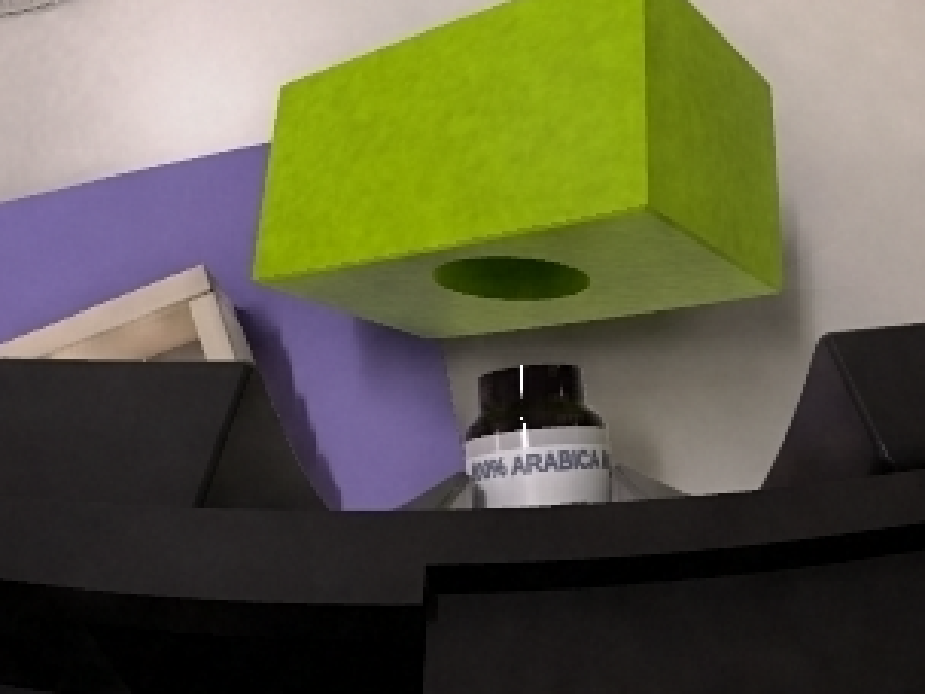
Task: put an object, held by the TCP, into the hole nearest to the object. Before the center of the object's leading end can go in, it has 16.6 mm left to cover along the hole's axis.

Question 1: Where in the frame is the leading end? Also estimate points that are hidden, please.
[530, 376]
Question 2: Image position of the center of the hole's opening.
[511, 280]
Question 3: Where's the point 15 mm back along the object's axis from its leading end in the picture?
[538, 462]
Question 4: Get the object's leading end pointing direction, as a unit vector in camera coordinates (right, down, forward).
[-0.08, -0.90, 0.42]
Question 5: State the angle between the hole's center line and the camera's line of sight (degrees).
74
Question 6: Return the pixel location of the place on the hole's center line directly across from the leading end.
[506, 374]
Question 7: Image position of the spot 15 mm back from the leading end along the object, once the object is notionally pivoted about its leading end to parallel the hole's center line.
[526, 463]
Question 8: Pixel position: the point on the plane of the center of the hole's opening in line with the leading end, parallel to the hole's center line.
[533, 283]
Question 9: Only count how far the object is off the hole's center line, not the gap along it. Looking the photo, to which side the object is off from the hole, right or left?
Right
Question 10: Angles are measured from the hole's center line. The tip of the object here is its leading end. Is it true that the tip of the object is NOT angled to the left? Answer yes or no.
no
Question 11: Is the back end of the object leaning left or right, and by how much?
Right, 8°
